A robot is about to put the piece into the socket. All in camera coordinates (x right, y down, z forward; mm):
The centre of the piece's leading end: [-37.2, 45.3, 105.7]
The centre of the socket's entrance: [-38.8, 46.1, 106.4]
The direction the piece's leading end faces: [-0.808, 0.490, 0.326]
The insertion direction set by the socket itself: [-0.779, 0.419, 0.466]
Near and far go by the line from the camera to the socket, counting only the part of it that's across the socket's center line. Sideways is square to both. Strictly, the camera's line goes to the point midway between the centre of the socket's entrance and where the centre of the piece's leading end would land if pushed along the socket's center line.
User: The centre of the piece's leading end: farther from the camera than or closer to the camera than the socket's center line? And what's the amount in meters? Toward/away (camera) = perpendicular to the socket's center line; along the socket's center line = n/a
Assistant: 0.0002 m farther
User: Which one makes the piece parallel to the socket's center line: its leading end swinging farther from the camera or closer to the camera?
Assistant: Farther
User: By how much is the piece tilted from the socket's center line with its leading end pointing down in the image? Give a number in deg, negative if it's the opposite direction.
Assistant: 5
